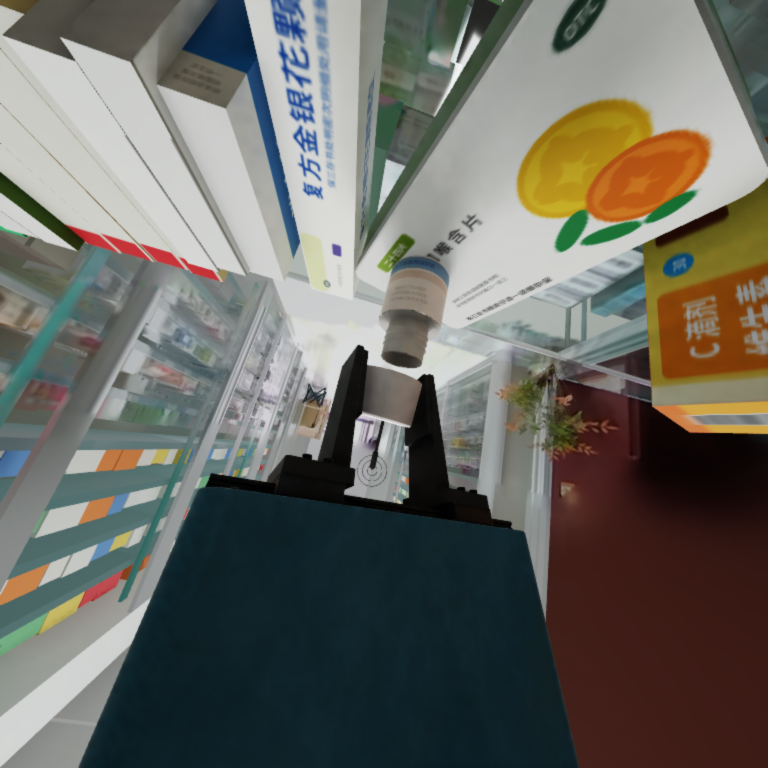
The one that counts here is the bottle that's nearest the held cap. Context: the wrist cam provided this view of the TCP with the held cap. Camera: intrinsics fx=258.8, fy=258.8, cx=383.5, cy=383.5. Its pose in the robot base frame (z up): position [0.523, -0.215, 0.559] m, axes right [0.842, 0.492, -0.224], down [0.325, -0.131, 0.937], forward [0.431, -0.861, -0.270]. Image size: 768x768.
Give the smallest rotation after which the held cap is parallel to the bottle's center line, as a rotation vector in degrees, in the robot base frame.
[-7, -1, 0]

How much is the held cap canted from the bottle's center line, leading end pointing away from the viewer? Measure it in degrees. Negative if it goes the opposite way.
-7

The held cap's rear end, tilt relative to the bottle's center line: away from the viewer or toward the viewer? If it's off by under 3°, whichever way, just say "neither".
Away

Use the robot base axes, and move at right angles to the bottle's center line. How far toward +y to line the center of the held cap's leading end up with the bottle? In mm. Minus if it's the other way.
+2.0

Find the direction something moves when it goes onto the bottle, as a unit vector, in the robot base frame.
[0.00, 0.00, -1.00]

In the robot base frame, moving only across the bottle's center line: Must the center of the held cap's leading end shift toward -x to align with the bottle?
No

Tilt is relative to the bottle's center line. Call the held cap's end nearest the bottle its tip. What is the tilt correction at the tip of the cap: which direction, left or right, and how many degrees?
Left, 3°

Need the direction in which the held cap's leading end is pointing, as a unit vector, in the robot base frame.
[-0.01, 0.13, -0.99]

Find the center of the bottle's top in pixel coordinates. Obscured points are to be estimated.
(401, 360)

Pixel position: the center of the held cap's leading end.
(389, 376)

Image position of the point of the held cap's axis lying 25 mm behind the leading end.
(378, 416)

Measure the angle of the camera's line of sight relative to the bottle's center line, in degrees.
68°

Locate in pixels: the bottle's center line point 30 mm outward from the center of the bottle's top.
(390, 406)

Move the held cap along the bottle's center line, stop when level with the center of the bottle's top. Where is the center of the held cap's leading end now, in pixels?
(394, 358)
